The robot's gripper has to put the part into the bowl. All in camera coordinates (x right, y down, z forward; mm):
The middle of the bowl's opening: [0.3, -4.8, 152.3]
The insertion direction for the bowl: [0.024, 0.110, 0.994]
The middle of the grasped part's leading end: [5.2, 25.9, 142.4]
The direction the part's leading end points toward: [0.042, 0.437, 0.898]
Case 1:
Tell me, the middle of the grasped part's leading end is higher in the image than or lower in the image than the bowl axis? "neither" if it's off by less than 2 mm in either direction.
lower

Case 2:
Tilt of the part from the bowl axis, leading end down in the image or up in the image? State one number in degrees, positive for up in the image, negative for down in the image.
-20

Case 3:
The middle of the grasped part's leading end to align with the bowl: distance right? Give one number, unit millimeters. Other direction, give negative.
-5

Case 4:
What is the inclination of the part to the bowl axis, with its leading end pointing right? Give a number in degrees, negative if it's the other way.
1
